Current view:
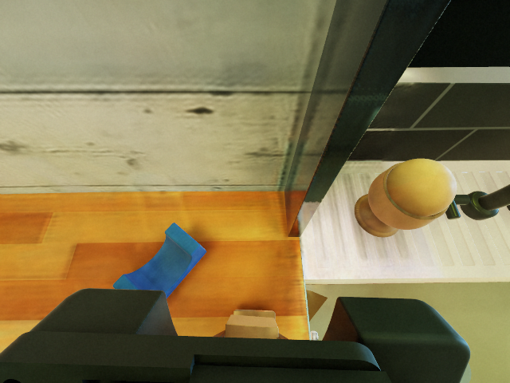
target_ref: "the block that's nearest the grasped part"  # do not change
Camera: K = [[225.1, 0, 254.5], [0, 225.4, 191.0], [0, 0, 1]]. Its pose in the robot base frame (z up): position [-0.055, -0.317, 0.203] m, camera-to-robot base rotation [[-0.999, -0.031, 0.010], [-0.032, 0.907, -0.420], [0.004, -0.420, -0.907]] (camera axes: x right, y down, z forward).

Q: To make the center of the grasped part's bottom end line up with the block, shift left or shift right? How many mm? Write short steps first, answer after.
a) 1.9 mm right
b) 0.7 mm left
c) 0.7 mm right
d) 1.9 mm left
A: Leading end at [250, 341], block at [253, 334]
Gap along the axis ≈ 10.8 mm
Pushed straight on, it lands at [251, 338]
Its miss has a component of 2.7 px left
Scale that way ≈ 1.42 px/mm
Offset = 2.7 / 1.42 = 1.9 mm
Final answer: a
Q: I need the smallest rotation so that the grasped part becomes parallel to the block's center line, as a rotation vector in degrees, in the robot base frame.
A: [5, 0, 0]
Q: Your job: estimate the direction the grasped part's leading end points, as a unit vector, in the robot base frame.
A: [0.00, -0.09, -1.00]
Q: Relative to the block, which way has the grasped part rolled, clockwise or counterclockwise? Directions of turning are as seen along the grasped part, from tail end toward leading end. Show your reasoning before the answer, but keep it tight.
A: Across its leading end, its midline runs from [228, 339] to [273, 342]
Matched to the block, that would run from [228, 340] to [273, 341]
So it's rolled about 2° clockwise
Final answer: clockwise
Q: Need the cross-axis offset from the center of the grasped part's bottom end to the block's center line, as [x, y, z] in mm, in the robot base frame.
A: [-1.8, -2.2, 0.0]
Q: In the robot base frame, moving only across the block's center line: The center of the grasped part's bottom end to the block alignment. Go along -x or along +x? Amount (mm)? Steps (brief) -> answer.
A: Move right ≈ 1.9 mm, along [-1.00, -0.03, 0.00]
Move toward the bottom of the picture ≈ -2.2 mm, along [-0.03, 1.00, 0.00]
x: 1.9 × -1.0 + -2.2 × -0.03 = -1.8 mm
Final answer: 1.8 mm -x
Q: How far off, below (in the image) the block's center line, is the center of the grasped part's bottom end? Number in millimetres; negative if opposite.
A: 2.2
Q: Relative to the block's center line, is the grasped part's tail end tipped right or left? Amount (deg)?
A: Can't tell exactly from this view: probably between 25° left and 11° right. I'd look again from closer, or from another side.
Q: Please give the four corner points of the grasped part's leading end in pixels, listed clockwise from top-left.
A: [230, 314], [274, 317], [272, 369], [225, 365]
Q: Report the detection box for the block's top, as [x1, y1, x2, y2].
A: [230, 310, 275, 361]
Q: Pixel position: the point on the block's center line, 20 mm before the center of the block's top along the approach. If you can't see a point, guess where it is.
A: [253, 339]
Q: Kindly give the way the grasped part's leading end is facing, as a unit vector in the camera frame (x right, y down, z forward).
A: [-0.01, 0.33, 0.94]
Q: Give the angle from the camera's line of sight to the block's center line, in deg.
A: 8
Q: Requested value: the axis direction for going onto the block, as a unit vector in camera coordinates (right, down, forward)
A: [0.00, 0.42, 0.91]
